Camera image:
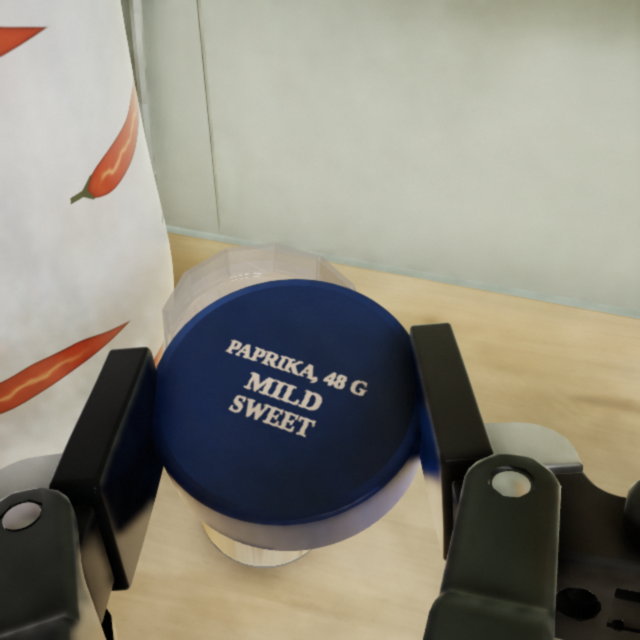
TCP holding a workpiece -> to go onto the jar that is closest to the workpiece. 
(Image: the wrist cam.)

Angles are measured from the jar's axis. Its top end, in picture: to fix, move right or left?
right
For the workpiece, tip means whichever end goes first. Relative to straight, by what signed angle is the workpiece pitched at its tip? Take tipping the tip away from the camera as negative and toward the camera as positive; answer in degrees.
-2°
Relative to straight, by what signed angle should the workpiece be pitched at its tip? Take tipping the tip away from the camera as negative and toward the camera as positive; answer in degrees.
+2°
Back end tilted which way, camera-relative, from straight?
Toward the camera.
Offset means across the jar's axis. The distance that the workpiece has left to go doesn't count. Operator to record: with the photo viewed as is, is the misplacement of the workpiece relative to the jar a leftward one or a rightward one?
Rightward
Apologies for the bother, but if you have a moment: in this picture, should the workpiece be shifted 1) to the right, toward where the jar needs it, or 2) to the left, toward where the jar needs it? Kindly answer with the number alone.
2
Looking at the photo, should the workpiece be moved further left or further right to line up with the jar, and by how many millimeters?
Further left, 5.8 mm
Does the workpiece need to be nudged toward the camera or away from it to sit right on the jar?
Away from it
